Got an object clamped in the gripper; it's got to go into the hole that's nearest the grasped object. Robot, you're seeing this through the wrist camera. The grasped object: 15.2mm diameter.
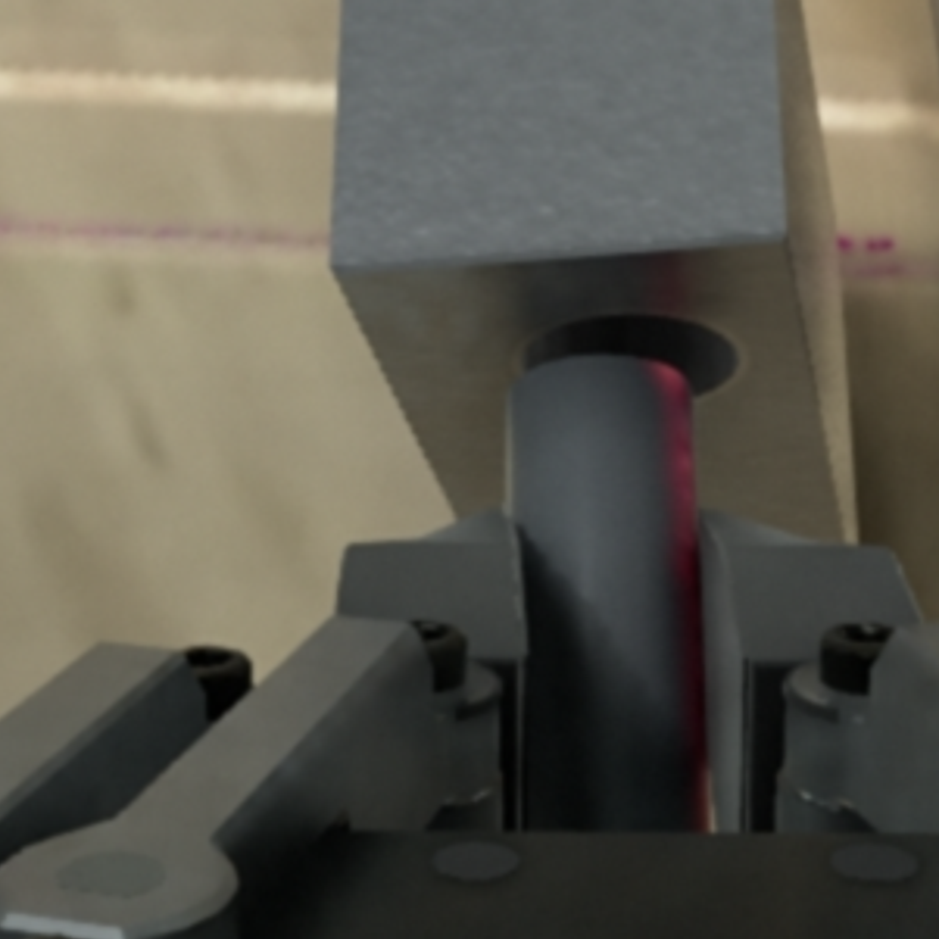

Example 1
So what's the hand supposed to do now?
Shift the object 3 mm right. Then slide it straight in.
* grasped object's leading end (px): [600, 396]
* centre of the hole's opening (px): [630, 362]
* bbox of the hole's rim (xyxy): [521, 314, 739, 407]
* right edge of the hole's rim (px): [739, 361]
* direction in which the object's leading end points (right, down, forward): [0.00, -0.83, 0.55]
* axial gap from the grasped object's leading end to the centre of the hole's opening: 3 mm
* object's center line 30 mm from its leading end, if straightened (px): [605, 754]
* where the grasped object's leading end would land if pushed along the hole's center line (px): [599, 362]
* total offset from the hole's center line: 3 mm
